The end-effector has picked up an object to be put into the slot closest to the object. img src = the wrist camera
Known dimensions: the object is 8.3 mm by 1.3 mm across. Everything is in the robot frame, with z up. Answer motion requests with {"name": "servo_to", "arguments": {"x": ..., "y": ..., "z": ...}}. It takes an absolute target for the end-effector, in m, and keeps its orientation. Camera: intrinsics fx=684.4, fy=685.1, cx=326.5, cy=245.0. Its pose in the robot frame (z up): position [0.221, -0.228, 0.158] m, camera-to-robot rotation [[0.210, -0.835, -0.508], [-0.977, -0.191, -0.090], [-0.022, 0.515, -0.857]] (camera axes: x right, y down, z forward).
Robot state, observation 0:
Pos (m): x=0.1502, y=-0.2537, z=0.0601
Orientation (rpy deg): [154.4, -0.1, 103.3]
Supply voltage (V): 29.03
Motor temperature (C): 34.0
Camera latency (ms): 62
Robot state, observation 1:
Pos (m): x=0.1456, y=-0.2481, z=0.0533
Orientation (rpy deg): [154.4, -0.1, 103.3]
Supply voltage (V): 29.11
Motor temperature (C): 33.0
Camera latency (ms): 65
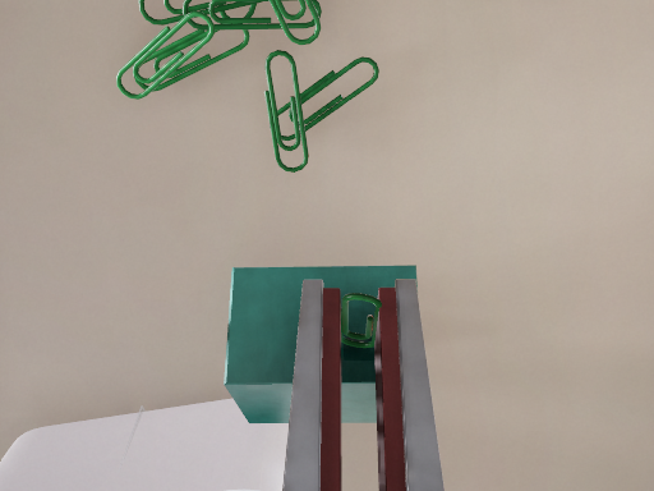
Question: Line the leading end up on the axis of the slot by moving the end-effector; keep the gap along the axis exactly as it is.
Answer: {"name": "servo_to", "arguments": {"x": 0.1461, "y": -0.2501, "z": 0.0533}}

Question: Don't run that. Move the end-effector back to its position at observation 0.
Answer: {"name": "servo_to", "arguments": {"x": 0.1502, "y": -0.2537, "z": 0.0601}}

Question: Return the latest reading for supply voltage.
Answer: 29.11 V
